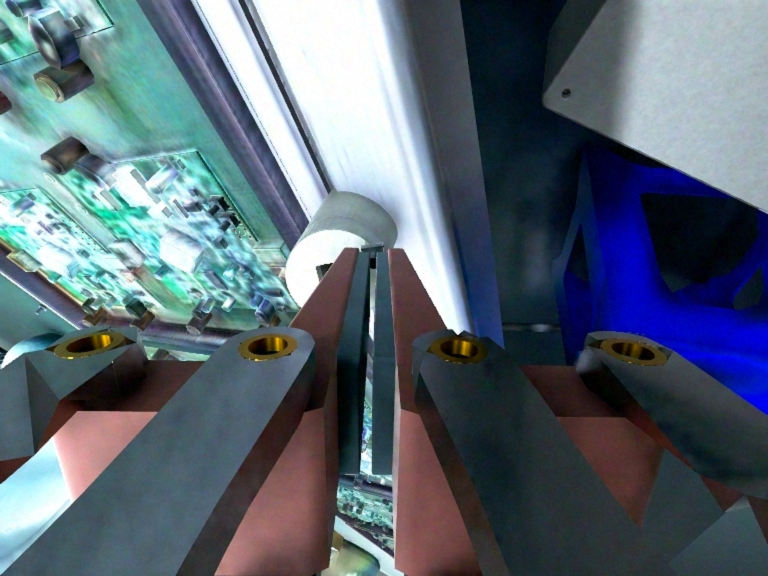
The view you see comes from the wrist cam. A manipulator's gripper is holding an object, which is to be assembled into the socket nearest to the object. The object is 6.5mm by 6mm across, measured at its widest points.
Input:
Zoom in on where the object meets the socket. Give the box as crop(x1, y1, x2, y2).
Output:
crop(260, 160, 470, 370)
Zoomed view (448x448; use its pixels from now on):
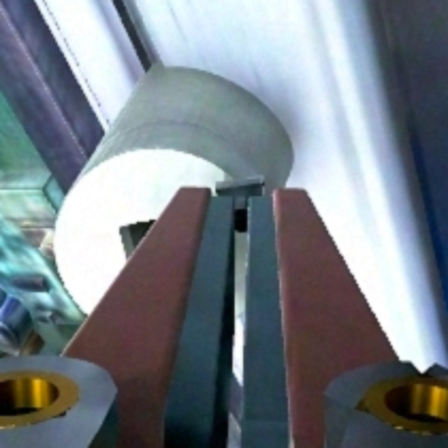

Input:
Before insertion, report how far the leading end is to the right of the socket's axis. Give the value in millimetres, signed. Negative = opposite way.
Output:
10

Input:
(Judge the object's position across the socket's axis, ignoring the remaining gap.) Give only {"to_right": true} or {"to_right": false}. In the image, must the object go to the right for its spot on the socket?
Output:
{"to_right": false}

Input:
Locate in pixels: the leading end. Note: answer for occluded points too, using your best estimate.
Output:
(243, 196)

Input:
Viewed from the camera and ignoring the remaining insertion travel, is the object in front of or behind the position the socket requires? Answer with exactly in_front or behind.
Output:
in_front

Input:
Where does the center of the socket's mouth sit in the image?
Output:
(161, 251)

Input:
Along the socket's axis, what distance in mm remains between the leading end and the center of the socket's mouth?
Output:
1 mm

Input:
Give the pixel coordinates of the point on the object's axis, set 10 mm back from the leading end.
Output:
(242, 219)

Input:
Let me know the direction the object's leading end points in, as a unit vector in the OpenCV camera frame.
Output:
[-0.01, -0.36, 0.93]

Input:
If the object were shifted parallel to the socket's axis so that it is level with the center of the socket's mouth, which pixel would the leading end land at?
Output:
(243, 194)

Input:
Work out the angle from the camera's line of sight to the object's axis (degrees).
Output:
16°

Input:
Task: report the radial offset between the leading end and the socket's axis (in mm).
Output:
14 mm
